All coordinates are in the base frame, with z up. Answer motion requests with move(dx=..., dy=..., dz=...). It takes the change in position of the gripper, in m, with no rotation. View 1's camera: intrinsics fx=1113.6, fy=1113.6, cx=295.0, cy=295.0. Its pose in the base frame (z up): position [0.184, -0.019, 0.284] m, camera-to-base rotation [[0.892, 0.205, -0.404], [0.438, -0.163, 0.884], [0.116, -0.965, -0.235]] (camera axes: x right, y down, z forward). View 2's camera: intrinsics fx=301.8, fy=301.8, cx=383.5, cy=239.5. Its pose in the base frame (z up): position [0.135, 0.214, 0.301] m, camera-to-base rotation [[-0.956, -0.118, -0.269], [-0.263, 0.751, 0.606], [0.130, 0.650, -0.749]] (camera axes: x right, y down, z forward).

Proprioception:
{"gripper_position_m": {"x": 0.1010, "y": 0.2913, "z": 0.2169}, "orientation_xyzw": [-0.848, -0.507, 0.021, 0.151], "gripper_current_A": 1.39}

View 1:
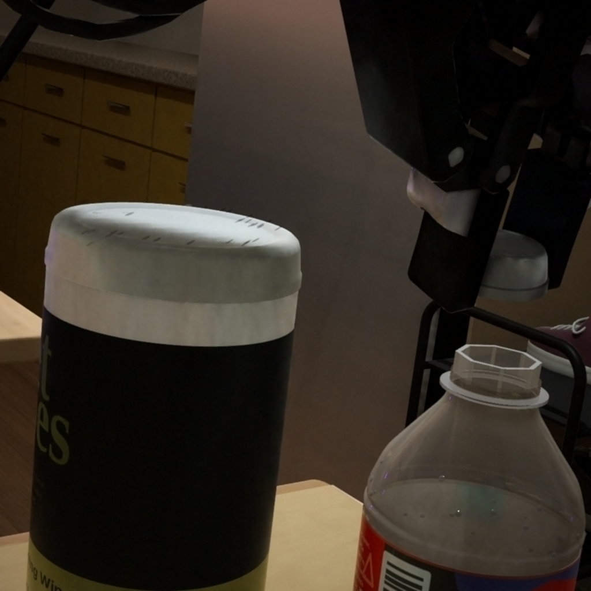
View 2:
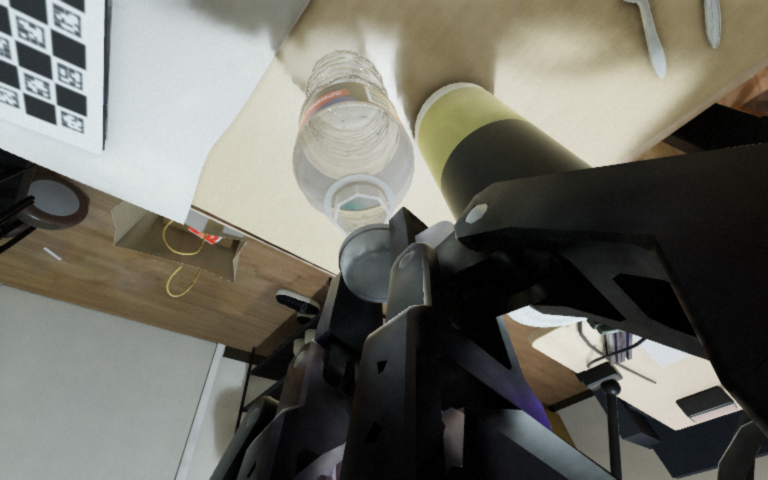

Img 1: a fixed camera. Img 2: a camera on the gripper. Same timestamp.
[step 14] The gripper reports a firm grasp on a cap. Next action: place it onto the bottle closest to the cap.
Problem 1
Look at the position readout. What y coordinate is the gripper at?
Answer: 0.2913 m

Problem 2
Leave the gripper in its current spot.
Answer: move(dx=0.0000, dy=0.0000, dz=0.0000)

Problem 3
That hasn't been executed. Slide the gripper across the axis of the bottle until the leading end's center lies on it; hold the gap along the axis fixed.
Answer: move(dx=0.0052, dy=-0.0021, dz=0.0000)
